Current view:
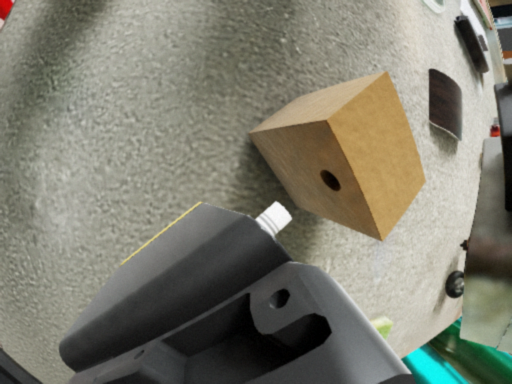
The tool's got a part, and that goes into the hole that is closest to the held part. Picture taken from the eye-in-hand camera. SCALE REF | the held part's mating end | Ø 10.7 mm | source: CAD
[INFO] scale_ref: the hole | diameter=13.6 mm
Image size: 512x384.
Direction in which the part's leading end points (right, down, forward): [0.75, -0.63, 0.19]
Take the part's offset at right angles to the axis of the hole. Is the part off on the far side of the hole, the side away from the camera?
No
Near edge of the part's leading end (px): (285, 208)
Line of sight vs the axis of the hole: 63.9°
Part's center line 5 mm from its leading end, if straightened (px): (275, 218)
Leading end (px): (283, 211)
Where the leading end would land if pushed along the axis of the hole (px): (327, 170)
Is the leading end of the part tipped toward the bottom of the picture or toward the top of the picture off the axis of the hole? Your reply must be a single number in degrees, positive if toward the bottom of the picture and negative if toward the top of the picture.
0.4
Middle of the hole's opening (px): (330, 180)
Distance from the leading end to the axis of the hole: 7 mm
